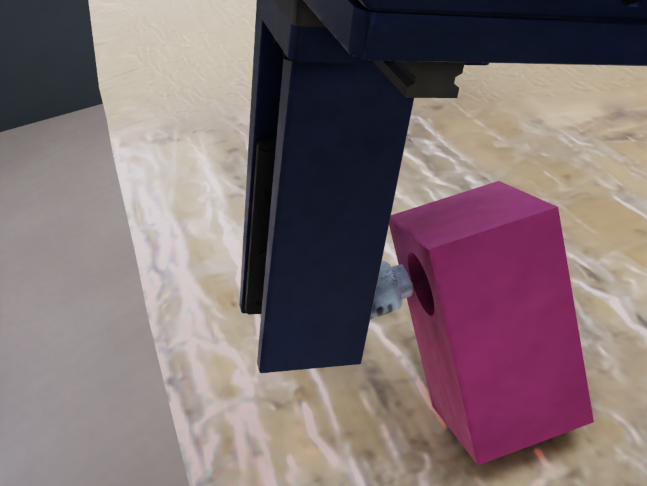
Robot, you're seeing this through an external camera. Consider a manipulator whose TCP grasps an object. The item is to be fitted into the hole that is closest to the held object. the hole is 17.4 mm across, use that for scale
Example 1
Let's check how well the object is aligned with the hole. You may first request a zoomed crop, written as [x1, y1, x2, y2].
[330, 200, 490, 360]
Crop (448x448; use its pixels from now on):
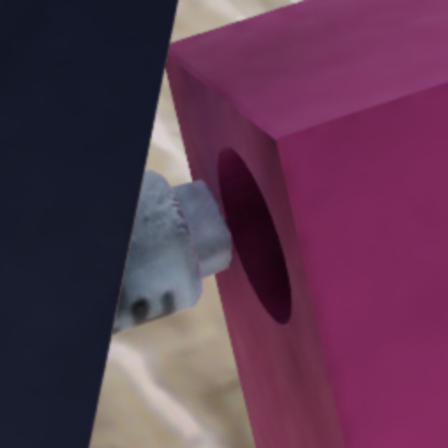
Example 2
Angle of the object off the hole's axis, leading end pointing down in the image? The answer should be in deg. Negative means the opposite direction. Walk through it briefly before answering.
Leading end at (218, 222)
10 mm back along its center line: (120, 254)
If it were straight, that would be at (121, 255)
The difference has a component of 0.5 px up in the image
At about 10.55 px/mm, that's 0.5 / 10.55 = 0.0 mm
Its rear end leans asin(0.0 / 10) = 0° that way
=> 0
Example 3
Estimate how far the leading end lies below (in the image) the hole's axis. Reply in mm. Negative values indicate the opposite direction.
-2.2
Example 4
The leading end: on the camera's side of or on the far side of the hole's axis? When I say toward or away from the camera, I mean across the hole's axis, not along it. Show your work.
Leading end at (218, 222), hole at (253, 235)
Gap along the axis ≈ 1.5 mm
Pushed straight in, it lands at (233, 217)
Its miss has a component of 13.9 px away from the camera
Scale that way ≈ 2.47 px/mm
Offset = 13.9 / 2.47 = 5.6 mm
=> far side
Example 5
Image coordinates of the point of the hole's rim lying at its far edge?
(233, 241)
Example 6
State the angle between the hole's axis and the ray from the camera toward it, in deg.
76°
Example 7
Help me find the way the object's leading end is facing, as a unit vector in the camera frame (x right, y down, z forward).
[0.95, -0.30, 0.13]
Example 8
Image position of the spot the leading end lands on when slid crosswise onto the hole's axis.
(238, 240)
